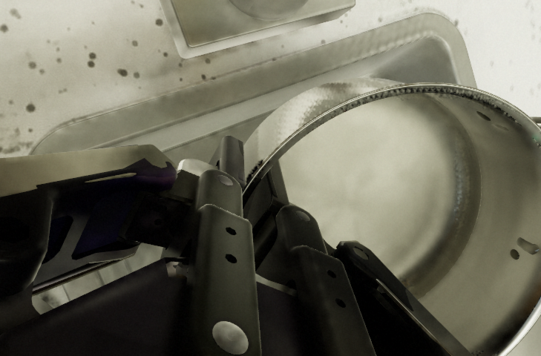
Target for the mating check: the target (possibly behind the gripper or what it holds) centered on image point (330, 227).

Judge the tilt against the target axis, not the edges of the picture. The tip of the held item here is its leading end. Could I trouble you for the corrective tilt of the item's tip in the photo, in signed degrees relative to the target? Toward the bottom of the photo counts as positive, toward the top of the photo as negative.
+21°
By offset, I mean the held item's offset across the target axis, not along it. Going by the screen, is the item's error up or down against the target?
The error is up on the screen.
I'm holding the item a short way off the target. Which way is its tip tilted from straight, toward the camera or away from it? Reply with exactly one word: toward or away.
away
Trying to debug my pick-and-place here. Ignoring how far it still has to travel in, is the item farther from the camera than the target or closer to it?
Closer
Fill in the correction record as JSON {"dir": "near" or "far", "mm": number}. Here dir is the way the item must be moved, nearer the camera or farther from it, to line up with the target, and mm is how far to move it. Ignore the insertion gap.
{"dir": "far", "mm": 10.1}
